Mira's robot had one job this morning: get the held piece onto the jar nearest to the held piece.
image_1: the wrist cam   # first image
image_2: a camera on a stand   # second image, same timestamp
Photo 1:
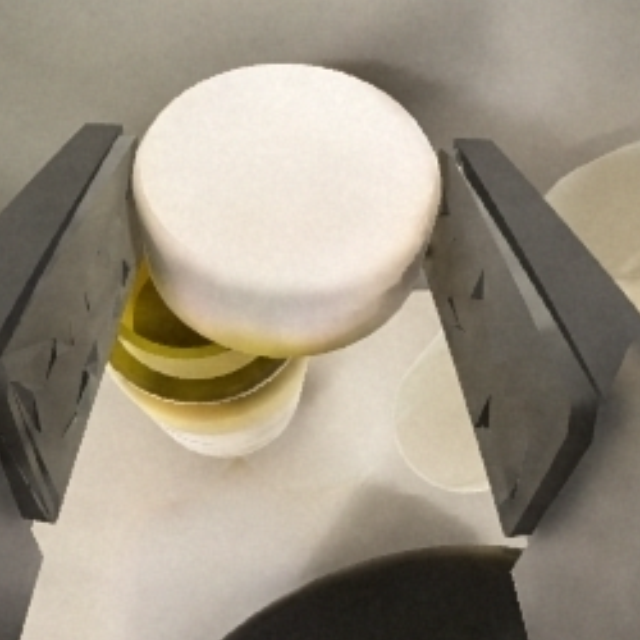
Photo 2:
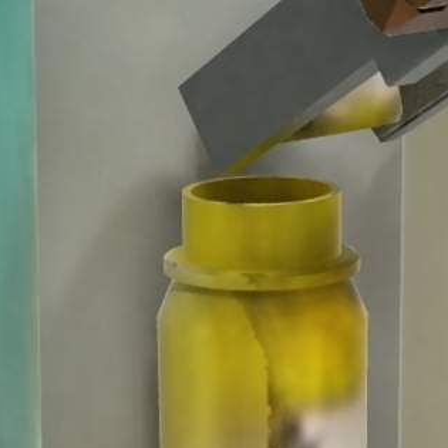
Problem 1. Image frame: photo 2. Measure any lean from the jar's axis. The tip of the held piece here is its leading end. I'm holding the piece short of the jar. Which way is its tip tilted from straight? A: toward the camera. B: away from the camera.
A

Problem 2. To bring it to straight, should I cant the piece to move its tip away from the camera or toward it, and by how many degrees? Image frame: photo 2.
Tip away from the camera, 8°

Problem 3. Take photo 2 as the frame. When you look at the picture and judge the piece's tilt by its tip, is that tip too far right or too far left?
The tip is too far right.

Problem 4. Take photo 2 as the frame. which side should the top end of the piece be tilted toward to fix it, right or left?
right

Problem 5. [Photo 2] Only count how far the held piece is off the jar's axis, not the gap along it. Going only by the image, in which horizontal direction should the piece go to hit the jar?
Leftward

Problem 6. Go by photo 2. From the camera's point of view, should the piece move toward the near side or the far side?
Toward the near side.

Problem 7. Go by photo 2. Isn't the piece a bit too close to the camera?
No

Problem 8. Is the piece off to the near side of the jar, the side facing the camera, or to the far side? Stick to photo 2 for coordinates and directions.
far
